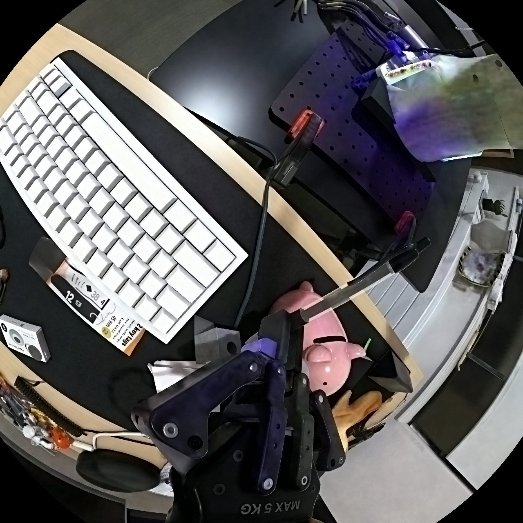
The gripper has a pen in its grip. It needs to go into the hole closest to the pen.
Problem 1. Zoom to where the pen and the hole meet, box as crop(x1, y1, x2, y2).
crop(210, 300, 310, 400)
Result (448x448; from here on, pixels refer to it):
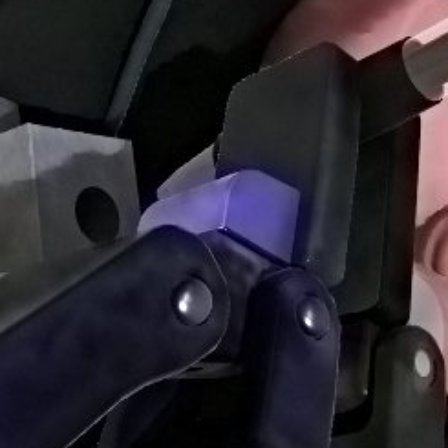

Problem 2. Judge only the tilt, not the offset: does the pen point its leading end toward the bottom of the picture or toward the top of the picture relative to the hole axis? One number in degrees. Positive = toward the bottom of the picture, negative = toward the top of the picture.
5

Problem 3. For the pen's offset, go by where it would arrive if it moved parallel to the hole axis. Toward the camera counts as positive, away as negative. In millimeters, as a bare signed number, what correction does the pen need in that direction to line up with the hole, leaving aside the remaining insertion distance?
2

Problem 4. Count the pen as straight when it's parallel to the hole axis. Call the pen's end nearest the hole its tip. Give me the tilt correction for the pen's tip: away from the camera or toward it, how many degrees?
Toward the camera, 2°

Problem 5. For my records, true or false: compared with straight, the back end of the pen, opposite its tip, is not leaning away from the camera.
True
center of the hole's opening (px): (97, 215)
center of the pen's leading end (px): (164, 196)
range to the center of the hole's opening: 18.0 cm
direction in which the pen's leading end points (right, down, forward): [-0.71, 0.53, 0.47]
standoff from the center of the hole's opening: 15 mm
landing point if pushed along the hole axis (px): (106, 213)
